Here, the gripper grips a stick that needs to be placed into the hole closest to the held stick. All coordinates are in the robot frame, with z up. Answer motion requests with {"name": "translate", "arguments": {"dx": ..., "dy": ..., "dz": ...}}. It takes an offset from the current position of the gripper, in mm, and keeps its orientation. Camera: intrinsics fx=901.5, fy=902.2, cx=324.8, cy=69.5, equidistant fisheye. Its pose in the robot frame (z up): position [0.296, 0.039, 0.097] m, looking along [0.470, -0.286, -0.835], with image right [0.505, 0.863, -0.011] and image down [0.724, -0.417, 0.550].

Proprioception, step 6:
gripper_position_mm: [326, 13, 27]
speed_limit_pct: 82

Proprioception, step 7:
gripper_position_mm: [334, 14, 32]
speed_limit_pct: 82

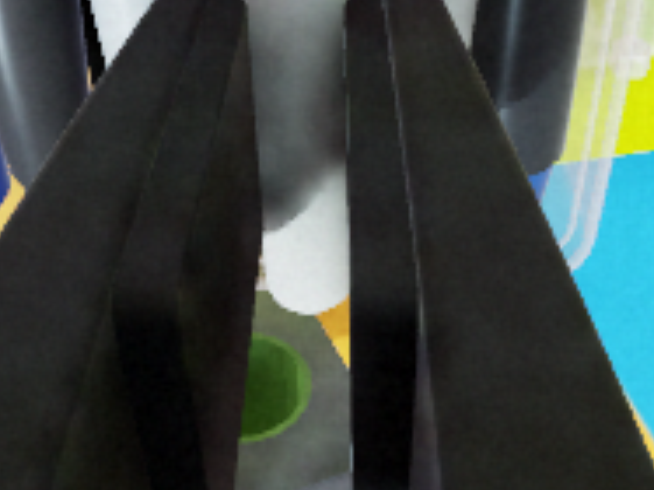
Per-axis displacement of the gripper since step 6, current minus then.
[8, 1, 5]

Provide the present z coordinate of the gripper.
32

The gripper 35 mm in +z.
{"name": "translate", "arguments": {"dx": 0, "dy": 0, "dz": 35}}
